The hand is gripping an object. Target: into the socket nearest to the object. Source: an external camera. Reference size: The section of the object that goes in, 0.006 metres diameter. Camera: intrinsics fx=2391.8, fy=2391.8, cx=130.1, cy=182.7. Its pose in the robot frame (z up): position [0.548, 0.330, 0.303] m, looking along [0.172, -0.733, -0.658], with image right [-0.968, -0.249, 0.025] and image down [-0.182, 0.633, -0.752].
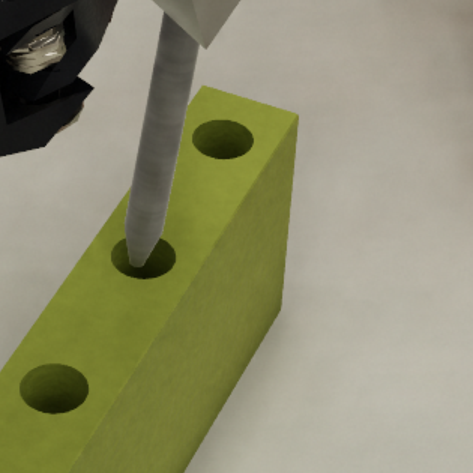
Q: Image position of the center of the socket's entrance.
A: (143, 256)
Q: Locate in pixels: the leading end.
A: (136, 264)
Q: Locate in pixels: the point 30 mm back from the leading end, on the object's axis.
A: (167, 102)
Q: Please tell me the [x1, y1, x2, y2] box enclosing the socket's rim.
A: [110, 234, 176, 279]
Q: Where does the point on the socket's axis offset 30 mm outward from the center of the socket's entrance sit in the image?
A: (149, 109)
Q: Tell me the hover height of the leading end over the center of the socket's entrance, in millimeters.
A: 6 mm
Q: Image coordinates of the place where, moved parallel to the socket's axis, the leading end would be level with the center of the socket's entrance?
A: (135, 291)
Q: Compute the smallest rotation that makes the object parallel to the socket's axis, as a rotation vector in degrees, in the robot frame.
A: [-7, 6, 0]
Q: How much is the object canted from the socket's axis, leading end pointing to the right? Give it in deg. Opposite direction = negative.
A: -7.0
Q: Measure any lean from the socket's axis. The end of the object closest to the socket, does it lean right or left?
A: It leans left.
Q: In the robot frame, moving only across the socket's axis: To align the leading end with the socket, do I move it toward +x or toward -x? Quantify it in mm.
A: +x, 1 mm
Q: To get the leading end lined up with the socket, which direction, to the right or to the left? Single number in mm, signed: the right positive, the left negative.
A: 1
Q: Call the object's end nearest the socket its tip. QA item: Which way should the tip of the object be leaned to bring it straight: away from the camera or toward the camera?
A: The tip should be leaned 6.0° away from the camera.
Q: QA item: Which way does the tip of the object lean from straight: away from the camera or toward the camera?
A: The tip leans 6.0° toward the camera.
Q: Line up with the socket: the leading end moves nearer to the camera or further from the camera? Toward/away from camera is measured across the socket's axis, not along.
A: further
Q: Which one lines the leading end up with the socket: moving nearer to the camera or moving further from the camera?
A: further
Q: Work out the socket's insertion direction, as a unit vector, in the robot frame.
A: [0.00, 0.00, -1.00]
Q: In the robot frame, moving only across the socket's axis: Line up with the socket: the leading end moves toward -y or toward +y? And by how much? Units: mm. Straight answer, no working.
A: -y, 8 mm
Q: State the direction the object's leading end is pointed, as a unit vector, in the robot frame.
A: [0.10, 0.13, -0.99]
